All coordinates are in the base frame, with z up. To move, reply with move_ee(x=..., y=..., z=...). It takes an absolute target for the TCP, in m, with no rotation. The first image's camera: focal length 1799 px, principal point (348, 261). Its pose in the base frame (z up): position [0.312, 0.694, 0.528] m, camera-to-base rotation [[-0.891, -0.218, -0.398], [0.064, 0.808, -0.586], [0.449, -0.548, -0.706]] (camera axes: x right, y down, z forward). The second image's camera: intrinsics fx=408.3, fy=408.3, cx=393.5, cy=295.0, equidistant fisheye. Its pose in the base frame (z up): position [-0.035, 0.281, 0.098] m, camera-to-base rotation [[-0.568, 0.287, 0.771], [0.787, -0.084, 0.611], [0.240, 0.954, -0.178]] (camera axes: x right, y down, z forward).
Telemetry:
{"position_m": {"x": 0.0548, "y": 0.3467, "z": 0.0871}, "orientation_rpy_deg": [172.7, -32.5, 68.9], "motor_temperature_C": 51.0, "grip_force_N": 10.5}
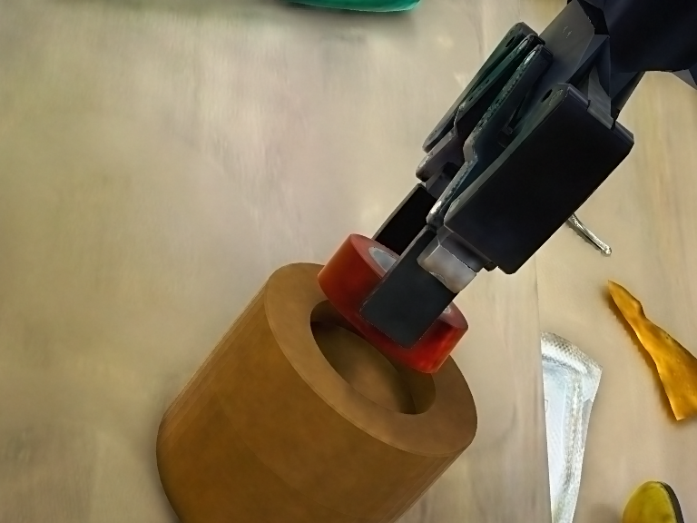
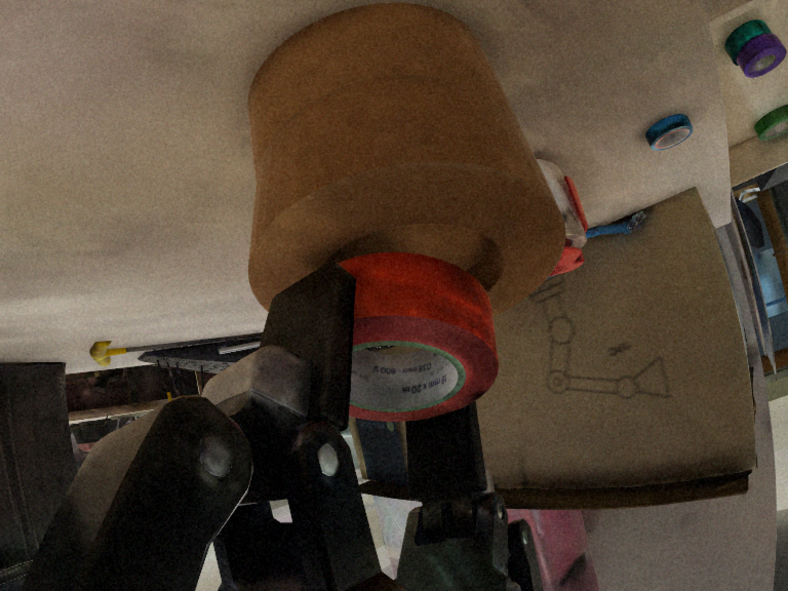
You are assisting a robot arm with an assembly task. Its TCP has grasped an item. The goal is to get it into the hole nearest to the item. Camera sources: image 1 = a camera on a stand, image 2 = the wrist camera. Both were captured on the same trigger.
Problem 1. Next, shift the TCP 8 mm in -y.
move_ee(x=0.0548, y=0.3387, z=0.0871)
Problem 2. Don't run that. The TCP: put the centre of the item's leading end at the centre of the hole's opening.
move_ee(x=0.0513, y=0.3531, z=0.0775)
